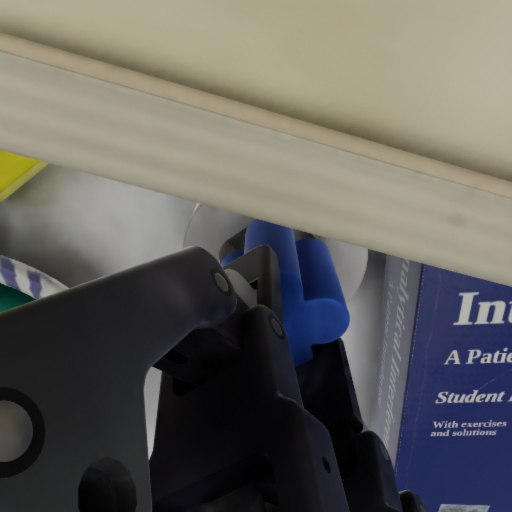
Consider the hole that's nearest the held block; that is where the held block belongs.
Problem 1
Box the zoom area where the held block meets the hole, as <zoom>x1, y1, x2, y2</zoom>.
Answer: <zoom>170, 150, 360, 340</zoom>
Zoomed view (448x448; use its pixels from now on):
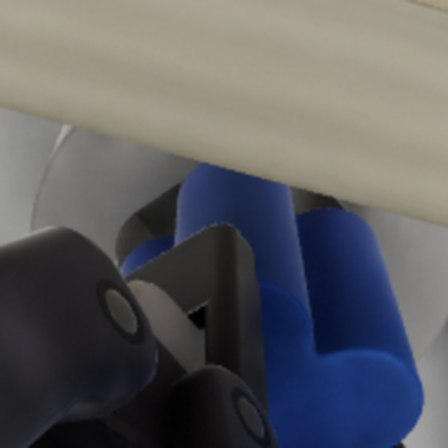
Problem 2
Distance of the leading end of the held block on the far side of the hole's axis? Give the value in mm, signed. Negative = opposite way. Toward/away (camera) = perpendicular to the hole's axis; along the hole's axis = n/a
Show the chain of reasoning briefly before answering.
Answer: Leading end at (247, 268), hole at (247, 261)
Gap along the axis ≈ 3.3 mm
Pushed straight in, it lands at (247, 259)
Its miss has a component of 2.2 px toward the camera
Scale that way ≈ 5.21 px/mm
Offset = 2.2 / 5.21 = 0.4 mm
So: -0.4
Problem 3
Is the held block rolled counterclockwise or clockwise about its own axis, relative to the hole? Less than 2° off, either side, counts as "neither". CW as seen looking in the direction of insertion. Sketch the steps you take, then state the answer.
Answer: Across its leading end, its midline runs from (157, 213) to (332, 320)
Matched to the hole, that would run from (182, 189) to (307, 341)
So it's rolled about 19° counterclockwise
So: Counterclockwise
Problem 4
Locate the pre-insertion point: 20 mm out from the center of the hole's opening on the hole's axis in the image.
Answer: (249, 323)
